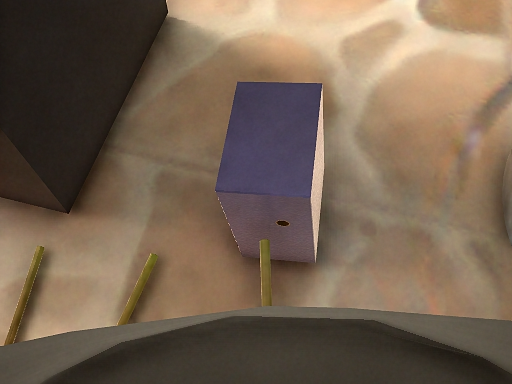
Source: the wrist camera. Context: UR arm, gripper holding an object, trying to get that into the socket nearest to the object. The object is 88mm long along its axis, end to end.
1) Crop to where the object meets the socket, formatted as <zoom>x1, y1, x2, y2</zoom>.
<zoom>200, 180, 340, 320</zoom>
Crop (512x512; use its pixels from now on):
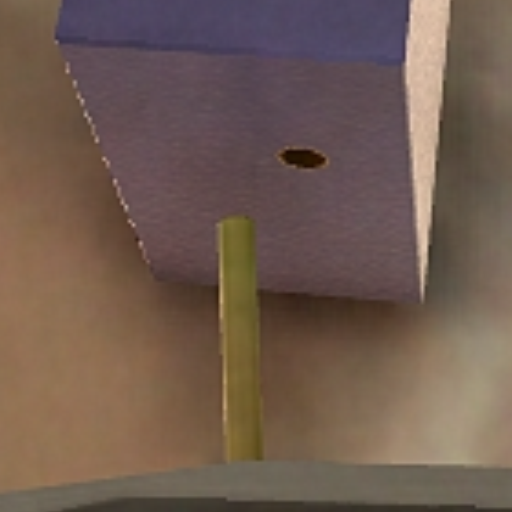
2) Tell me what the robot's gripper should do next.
Swing the object's back end 9° left, pivoting on its leading end. Move the object 6 mm right and 5 mm towards the camera. Then guide it straight in.
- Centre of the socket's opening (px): (302, 158)
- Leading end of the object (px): (236, 222)
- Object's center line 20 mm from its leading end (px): (241, 409)
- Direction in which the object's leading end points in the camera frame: [-0.01, -0.88, 0.47]
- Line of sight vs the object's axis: 67°
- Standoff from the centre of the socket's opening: 6 mm
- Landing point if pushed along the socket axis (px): (244, 171)
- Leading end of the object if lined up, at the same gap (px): (296, 211)
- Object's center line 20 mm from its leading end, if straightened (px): (209, 407)
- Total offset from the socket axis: 8 mm
